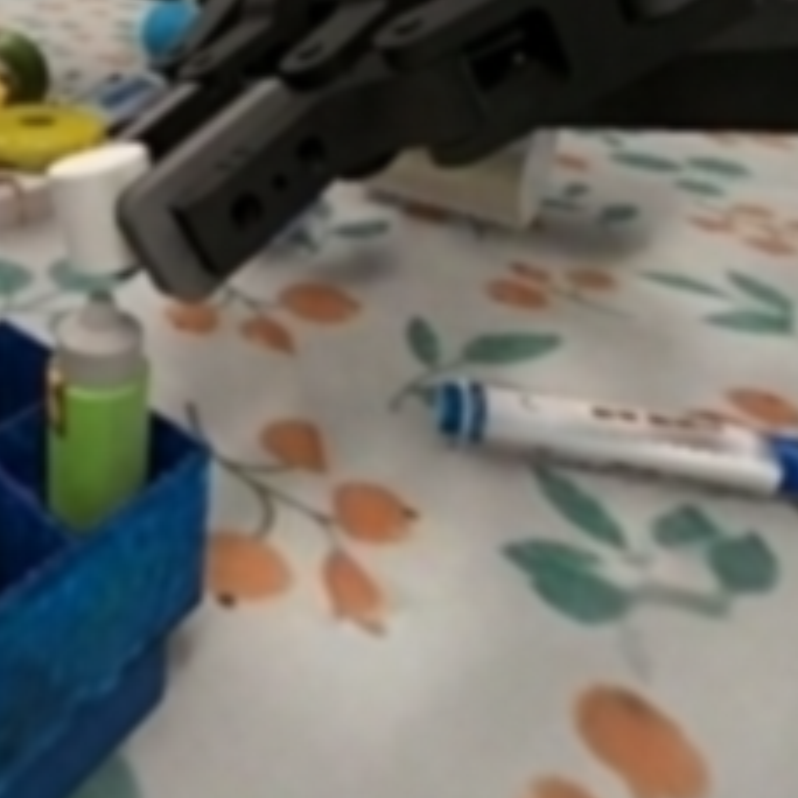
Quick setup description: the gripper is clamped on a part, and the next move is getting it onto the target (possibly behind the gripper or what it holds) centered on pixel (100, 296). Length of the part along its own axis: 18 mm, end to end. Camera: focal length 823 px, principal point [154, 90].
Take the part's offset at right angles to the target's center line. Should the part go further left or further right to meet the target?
left

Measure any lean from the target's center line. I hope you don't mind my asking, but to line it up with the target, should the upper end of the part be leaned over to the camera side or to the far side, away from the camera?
Camera side

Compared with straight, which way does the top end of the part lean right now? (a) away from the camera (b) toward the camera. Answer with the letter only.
a

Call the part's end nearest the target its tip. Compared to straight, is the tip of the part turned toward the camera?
Yes

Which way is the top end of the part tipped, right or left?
It's tipped left.

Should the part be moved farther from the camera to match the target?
No

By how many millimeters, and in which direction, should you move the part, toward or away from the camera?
4.8 mm toward the camera

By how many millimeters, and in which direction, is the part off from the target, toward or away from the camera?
4.8 mm away from the camera
